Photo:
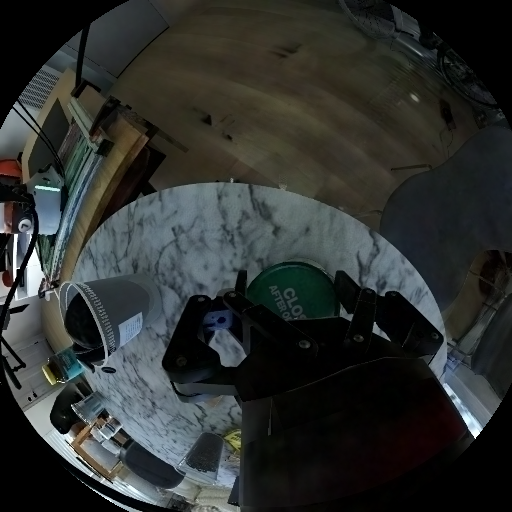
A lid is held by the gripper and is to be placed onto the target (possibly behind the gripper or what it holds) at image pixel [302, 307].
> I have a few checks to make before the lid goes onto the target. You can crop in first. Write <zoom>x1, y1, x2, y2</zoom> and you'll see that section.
<zoom>200, 190, 400, 390</zoom>
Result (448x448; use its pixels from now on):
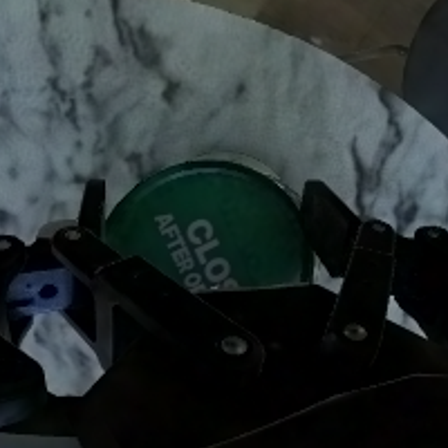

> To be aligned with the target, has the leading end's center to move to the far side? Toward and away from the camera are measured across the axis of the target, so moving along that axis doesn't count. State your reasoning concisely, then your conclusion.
Leading end at [204, 272], target at [228, 263]
Gap along the axis ≈ 22.7 mm
Pushed straight on, it lands at [204, 252]
Its miss has a component of 12.2 px to the near side
Scale that way ≈ 2.11 px/mm
Offset = 12.2 / 2.11 = 5.8 mm
Answer: Yes

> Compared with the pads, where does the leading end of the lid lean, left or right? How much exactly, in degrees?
Can't tell exactly from this view: somewhere between 5° left and 24° right. A closer look or another angle would help.

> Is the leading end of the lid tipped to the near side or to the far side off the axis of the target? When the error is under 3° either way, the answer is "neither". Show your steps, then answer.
Leading end at [204, 272]
10 mm back along its center line: [209, 278]
If it were straight, that would be at [204, 283]
The difference has a component of 3.9 px to the near side
At about 2.45 px/mm, that's 3.9 / 2.45 = 1.6 mm
Its back end leans asin(1.6 / 10) = 9° that way, so its leading end points to the far side
Answer: Far side

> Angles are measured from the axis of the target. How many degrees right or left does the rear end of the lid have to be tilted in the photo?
12° left.
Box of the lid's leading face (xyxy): [92, 160, 306, 373]
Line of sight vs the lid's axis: 17°
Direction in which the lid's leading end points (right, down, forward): [-0.01, 0.06, 1.00]
